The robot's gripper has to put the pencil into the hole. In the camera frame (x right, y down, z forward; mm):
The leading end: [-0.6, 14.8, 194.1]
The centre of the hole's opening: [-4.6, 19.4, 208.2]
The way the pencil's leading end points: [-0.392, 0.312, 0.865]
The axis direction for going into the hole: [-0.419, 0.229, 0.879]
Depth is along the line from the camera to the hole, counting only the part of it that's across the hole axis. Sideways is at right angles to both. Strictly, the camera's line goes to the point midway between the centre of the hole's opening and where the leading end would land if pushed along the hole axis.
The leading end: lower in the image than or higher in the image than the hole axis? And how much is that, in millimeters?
higher, 1.7 mm
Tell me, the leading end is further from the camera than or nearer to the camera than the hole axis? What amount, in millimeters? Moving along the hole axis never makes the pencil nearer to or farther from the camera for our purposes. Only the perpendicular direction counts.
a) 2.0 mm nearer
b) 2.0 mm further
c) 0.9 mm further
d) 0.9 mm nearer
a
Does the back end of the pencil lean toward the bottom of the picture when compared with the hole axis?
no
